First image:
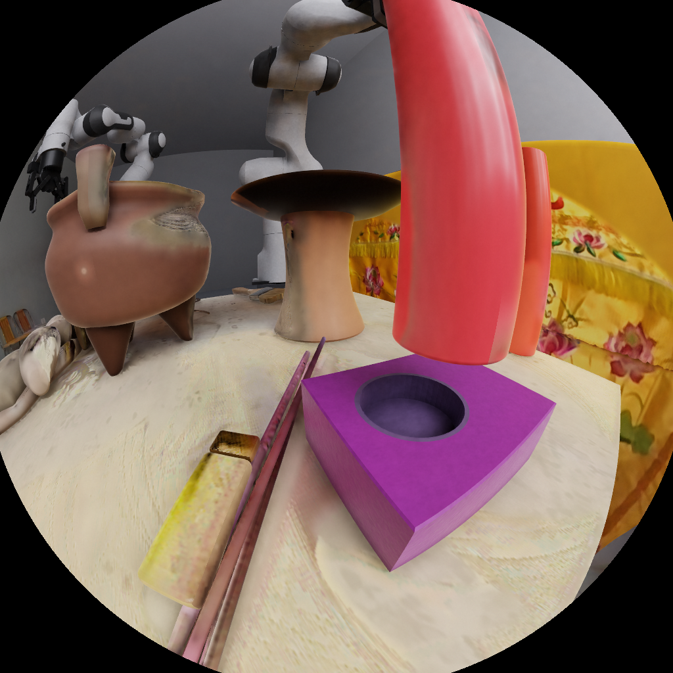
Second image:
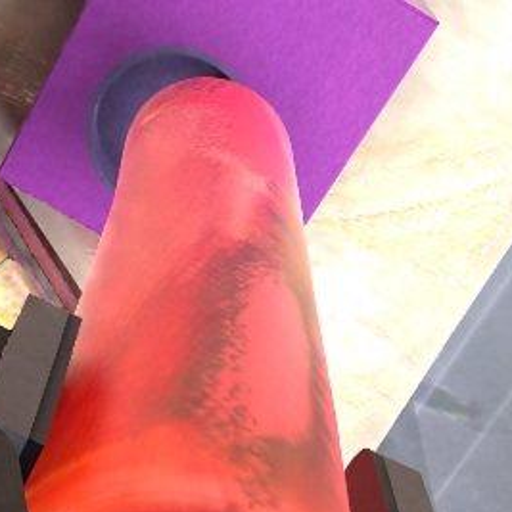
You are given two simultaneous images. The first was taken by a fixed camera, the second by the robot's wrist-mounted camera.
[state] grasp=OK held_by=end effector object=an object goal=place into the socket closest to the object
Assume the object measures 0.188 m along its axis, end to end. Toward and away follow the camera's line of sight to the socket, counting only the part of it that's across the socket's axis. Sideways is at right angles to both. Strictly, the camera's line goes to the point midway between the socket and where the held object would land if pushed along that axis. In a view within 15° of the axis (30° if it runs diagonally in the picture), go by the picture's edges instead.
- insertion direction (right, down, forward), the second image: [0.08, -0.48, 0.87]
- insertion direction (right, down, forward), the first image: [0.00, 0.94, 0.34]
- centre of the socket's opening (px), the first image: (412, 400)
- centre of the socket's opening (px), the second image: (172, 135)
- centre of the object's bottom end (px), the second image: (207, 161)
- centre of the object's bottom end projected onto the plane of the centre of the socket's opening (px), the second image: (210, 132)
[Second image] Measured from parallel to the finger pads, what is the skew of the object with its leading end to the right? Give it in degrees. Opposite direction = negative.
1
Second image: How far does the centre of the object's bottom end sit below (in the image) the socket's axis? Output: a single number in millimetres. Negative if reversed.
-1
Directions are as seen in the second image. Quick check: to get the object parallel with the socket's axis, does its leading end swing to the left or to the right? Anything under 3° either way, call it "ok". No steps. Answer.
ok
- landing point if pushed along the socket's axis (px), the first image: (437, 406)
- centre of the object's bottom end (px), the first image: (450, 341)
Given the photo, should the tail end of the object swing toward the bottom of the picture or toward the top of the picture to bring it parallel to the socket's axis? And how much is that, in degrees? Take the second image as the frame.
1° down
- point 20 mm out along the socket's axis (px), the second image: (168, 159)
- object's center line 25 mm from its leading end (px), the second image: (203, 192)
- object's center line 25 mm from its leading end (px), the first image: (458, 258)
